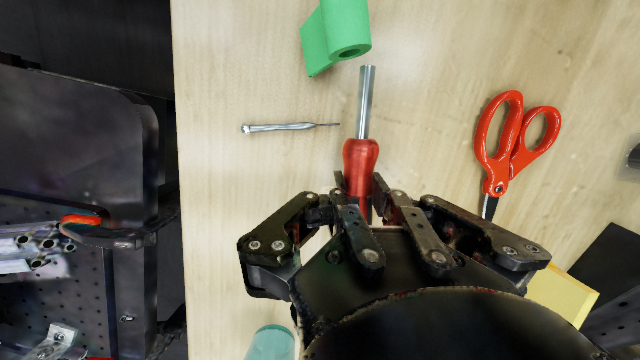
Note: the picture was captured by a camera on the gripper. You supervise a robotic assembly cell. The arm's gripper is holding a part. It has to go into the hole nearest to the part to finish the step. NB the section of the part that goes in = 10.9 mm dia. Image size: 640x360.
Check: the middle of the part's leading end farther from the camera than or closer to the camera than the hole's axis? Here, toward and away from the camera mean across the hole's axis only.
farther
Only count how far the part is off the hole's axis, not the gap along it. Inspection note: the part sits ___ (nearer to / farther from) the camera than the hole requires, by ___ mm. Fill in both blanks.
Farther from, 8 mm
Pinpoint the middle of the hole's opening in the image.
[349, 53]
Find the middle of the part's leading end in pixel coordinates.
[367, 66]
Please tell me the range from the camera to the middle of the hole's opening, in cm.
15.4 cm
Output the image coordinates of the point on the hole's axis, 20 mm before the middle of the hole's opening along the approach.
[353, 86]
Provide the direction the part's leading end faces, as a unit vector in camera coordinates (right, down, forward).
[0.02, -0.95, -0.32]
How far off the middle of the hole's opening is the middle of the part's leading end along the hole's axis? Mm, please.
9 mm
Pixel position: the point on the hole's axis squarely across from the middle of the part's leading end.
[351, 67]
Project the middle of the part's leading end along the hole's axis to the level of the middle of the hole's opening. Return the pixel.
[366, 52]
